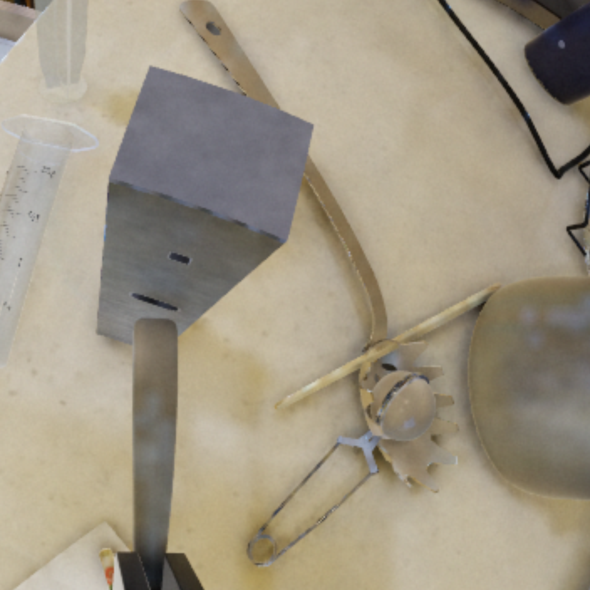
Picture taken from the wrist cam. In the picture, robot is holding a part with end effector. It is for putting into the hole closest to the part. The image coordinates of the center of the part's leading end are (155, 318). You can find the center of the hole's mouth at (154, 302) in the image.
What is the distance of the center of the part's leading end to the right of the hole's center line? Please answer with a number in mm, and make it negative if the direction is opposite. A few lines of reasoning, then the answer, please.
Leading end at (155, 318), hole at (154, 302)
Gap along the axis ≈ 7.4 mm
Pushed straight in, it lands at (161, 298)
Its miss has a component of 5.6 px to the right
Scale that way ≈ 2.98 px/mm
Offset = 5.6 / 2.98 = 1.9 mm
So: +1.9
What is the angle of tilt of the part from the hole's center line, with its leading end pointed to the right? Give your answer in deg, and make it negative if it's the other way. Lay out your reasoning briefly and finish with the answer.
Leading end at (155, 318)
50 mm back along its center line: (152, 469)
If it were straight, that would be at (109, 461)
The difference has a component of 42.8 px to the right
At about 3.09 px/mm, that's 42.8 / 3.09 = 13.9 mm
Its tail end leans asin(13.9 / 50) = 16° that way, so its leading end points to the left
So: -16
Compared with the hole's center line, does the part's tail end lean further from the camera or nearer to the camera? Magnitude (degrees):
5° nearer
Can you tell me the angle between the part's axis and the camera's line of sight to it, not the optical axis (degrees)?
73
